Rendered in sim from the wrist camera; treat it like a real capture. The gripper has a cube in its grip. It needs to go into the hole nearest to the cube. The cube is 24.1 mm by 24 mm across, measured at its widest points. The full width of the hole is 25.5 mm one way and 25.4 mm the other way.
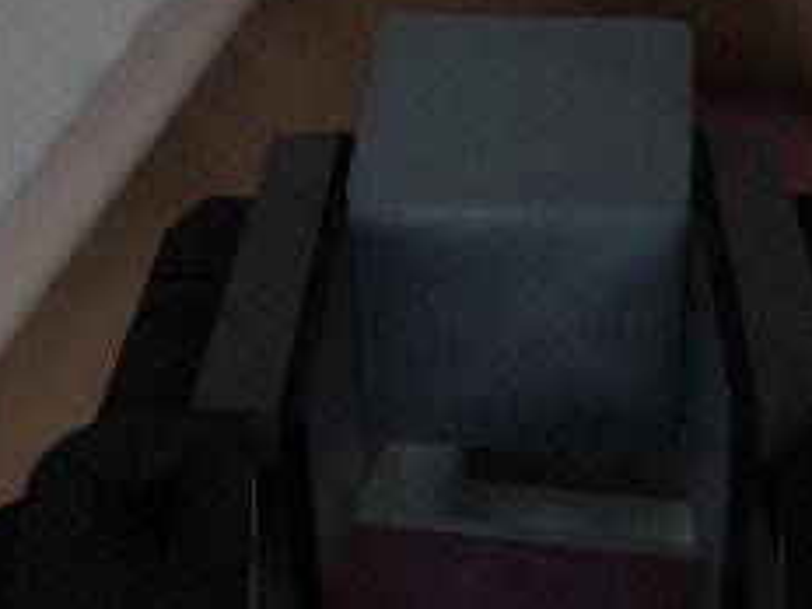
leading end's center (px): (530, 343)
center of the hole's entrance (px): (568, 435)
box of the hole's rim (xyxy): [377, 344, 738, 545]
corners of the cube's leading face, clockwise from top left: (401, 240), (680, 250), (679, 462), (362, 447)
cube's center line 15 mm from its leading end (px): (527, 200)
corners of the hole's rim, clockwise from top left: (453, 344), (738, 368), (706, 545), (377, 510)
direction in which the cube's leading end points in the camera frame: [0.04, 0.78, 0.62]
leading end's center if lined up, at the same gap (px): (566, 346)
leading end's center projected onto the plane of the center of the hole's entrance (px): (532, 431)
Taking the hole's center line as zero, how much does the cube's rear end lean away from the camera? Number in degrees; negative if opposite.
-14
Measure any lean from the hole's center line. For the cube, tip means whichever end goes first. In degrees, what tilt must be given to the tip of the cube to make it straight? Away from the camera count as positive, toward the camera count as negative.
-14°
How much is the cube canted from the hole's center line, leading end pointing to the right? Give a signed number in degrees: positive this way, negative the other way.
-1
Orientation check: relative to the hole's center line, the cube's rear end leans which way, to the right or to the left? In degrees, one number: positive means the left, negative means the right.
-1
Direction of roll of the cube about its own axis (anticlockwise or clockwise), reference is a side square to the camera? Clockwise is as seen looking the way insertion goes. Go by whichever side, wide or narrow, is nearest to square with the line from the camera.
clockwise
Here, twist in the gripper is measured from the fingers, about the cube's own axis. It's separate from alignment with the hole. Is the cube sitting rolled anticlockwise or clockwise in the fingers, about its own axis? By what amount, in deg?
clockwise, 4°
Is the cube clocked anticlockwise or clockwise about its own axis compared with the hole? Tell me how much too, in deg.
anticlockwise, 7°
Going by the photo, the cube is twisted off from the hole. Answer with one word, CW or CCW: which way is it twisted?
CCW
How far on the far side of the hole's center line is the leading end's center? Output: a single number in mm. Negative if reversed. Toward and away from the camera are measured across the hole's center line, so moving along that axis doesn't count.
1
